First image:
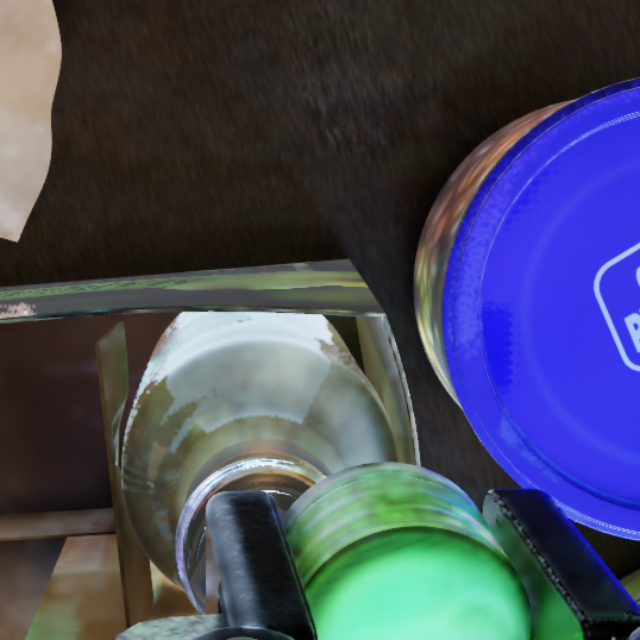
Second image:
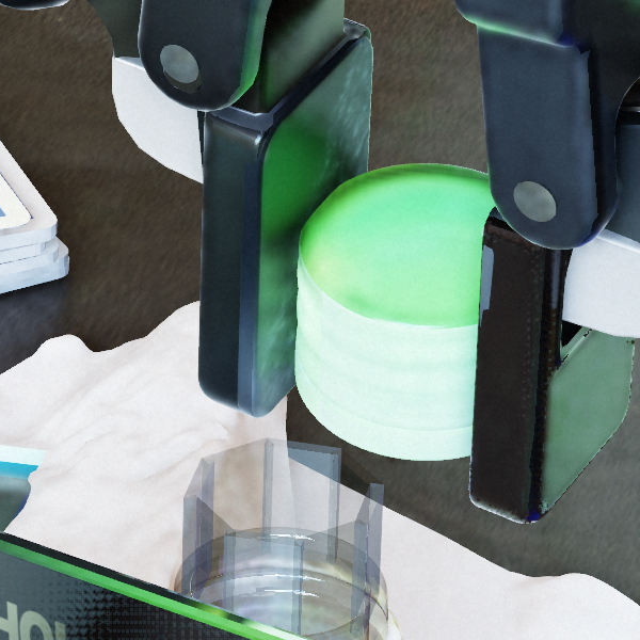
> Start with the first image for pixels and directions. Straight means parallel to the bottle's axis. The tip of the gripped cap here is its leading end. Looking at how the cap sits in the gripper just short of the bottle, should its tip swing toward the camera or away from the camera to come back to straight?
Its tip should swing 10° away from the camera.
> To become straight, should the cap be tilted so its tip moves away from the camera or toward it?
It should be tilted so its tip moves away from the camera.
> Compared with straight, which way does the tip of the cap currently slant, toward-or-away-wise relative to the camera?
Toward the camera
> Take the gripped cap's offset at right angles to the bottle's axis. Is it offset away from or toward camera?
Toward
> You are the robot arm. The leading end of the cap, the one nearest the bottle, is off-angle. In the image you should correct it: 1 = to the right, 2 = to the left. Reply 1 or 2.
1
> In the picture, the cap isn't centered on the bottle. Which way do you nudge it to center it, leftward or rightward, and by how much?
Leftward, 12.9 mm
